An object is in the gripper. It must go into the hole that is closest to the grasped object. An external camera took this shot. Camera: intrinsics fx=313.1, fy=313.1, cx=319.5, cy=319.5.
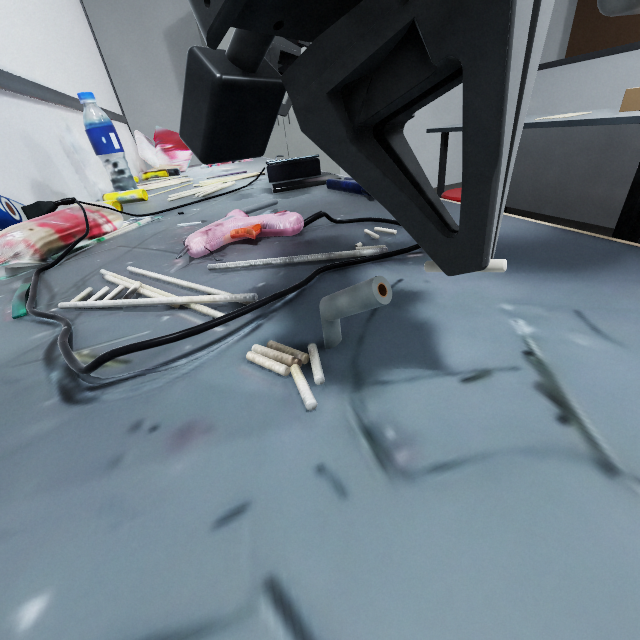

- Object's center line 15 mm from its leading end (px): (465, 266)
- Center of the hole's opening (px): (382, 289)
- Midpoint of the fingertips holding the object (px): (469, 270)
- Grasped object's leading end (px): (426, 266)
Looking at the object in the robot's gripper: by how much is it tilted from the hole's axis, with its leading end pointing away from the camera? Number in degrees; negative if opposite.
-4.6
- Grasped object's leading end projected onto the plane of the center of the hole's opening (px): (382, 282)
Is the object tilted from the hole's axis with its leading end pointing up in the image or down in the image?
Up
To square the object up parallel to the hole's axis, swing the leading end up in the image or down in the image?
Down
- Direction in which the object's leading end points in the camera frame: [-0.75, -0.10, 0.66]
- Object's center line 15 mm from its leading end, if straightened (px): (462, 252)
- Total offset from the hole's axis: 3.4 mm
